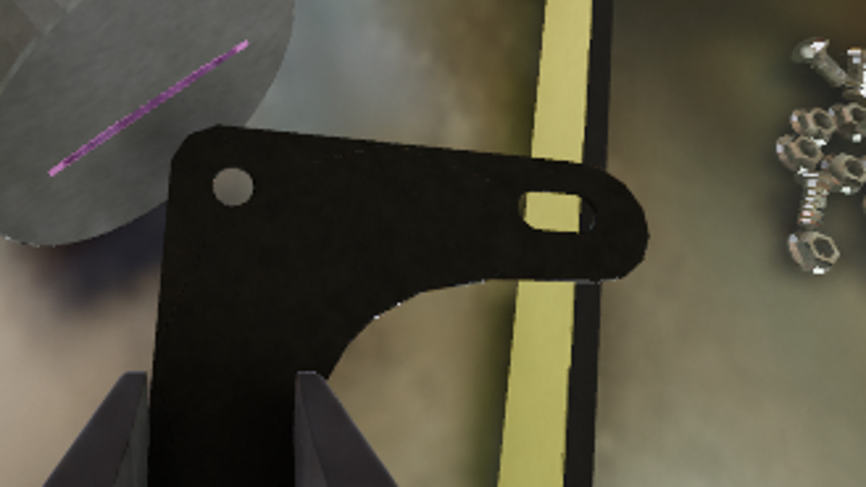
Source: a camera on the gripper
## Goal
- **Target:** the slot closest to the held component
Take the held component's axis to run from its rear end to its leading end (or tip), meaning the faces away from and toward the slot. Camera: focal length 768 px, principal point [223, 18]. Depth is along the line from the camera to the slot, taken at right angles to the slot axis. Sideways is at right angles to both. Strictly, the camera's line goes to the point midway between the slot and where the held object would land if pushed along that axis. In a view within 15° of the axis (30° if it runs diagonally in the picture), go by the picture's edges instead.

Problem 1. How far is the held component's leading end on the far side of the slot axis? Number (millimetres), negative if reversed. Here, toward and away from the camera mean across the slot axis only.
0
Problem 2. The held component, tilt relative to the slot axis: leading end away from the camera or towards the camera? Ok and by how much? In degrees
towards, 9 deg
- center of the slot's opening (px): [154, 103]
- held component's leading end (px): [187, 135]
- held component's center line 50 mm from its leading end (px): [415, 390]
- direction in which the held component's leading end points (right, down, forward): [-0.65, -0.64, 0.40]
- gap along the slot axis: 9 mm
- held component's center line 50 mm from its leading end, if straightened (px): [420, 383]
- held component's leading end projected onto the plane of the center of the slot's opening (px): [155, 100]
